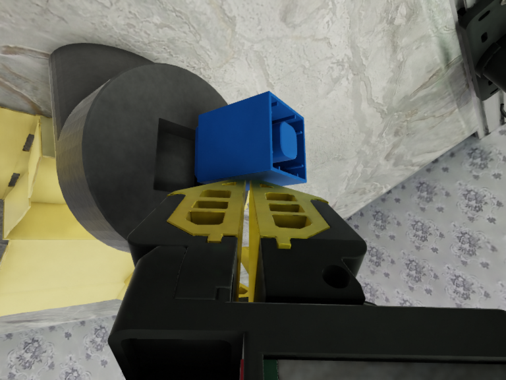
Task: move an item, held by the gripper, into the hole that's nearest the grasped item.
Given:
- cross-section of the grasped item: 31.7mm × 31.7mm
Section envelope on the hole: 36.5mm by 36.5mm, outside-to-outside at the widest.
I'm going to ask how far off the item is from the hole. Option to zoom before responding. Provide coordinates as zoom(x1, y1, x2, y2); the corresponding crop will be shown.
zoom(120, 40, 330, 250)
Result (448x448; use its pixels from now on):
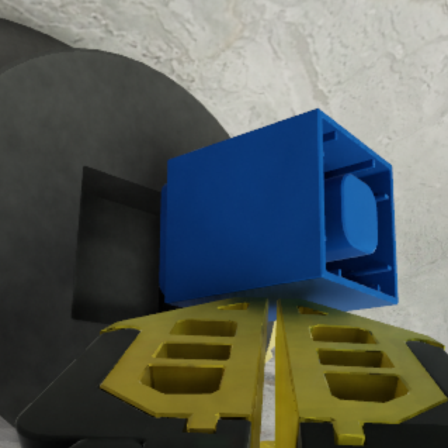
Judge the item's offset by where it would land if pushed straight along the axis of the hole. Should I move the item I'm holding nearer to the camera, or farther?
I should move it nearer.
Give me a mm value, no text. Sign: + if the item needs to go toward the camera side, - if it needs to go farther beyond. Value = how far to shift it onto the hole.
2.3
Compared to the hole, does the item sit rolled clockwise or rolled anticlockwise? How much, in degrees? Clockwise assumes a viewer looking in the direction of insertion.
1 degree anticlockwise
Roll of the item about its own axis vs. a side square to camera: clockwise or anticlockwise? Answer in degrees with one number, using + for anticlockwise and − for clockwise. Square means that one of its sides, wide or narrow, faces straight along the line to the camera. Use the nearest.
-21
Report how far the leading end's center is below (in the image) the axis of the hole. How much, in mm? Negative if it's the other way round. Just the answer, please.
1.7
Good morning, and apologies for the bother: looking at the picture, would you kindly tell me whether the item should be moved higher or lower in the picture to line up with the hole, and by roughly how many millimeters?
Higher, by 1.7 mm
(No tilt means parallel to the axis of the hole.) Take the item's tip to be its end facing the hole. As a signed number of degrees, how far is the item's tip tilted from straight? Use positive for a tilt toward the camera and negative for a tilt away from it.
+7°
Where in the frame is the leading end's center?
(199, 250)
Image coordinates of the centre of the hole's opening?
(142, 256)
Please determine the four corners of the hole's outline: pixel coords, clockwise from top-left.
(83, 165), (201, 206), (194, 337), (71, 318)
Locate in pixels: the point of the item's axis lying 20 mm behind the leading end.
(268, 235)
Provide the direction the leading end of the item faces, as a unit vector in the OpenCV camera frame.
[-0.82, 0.11, 0.56]
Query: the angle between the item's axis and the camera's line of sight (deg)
50
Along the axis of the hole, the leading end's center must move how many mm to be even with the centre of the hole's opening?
18.7 mm
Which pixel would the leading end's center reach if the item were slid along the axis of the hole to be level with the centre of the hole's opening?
(151, 261)
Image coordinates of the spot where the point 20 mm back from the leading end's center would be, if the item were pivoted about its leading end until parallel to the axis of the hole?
(261, 236)
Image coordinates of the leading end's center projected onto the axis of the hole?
(190, 245)
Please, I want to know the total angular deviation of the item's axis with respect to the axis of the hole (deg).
7
